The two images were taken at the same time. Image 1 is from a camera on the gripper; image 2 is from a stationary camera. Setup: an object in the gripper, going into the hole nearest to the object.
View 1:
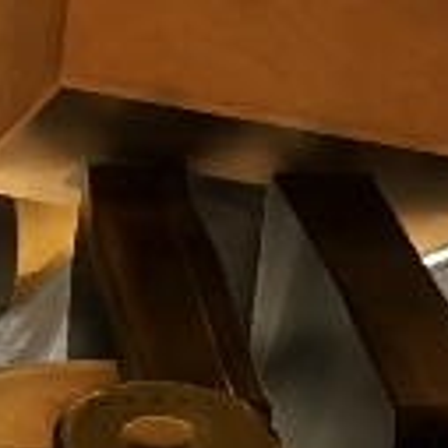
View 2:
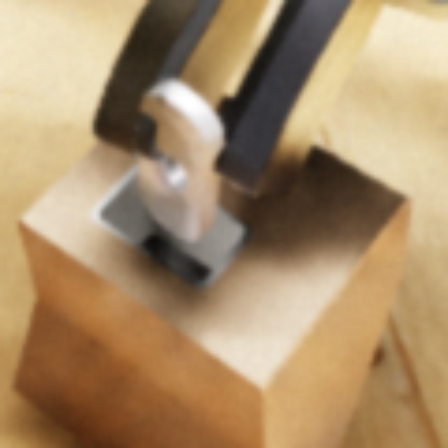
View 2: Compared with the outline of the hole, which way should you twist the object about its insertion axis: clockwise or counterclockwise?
Twist it counterclockwise.
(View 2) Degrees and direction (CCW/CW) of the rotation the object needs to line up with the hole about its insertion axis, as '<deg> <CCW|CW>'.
5 CCW
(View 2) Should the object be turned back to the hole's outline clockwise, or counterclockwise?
counterclockwise
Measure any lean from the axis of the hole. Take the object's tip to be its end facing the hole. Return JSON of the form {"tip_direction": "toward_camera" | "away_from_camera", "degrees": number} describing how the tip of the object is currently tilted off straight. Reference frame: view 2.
{"tip_direction": "away_from_camera", "degrees": 3}
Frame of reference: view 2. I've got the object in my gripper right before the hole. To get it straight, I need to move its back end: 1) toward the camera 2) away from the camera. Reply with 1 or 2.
2
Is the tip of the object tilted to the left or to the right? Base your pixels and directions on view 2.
The tip is tilted to the left.
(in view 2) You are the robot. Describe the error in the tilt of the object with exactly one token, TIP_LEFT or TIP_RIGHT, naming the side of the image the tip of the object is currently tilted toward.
TIP_LEFT
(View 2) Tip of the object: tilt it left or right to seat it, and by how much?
Right by 6°
